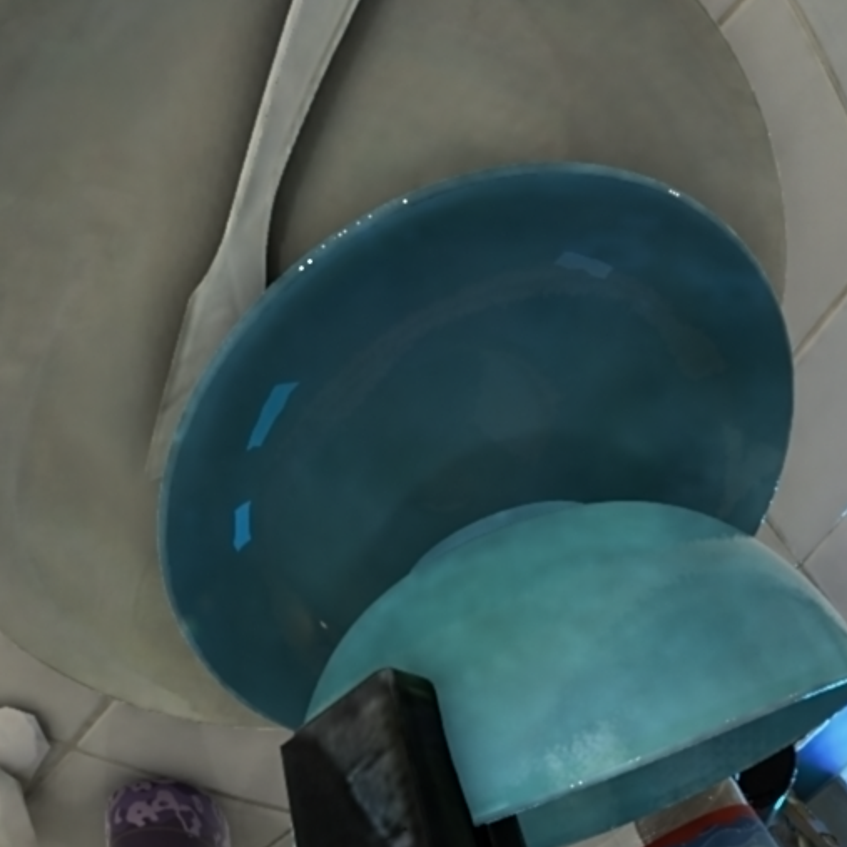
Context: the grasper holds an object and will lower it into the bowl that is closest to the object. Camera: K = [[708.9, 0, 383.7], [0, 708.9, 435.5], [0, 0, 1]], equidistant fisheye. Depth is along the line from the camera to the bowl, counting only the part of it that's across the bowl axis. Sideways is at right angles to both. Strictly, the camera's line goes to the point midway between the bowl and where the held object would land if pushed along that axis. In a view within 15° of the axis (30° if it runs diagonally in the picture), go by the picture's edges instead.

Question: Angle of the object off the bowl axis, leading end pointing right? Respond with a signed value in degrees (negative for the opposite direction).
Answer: 11
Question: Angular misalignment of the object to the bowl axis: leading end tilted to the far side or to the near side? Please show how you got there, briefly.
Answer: If it were straight, the object would be seen about 48° from end-on
It's seen about 63° from end-on
Its tail end leans 63 - 48 = 15° to the far side, so its leading end points to the near side
Final answer: near side
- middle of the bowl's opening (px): (526, 528)
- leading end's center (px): (507, 564)
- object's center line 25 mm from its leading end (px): (549, 678)
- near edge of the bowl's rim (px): (340, 245)
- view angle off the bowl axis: 46 degrees
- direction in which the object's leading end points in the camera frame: [-0.22, -0.73, 0.65]
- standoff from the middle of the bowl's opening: 7.1 mm
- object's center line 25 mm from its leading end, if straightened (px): (563, 653)
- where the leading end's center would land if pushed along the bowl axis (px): (494, 543)
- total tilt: 18 degrees
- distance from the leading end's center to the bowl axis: 7.4 mm
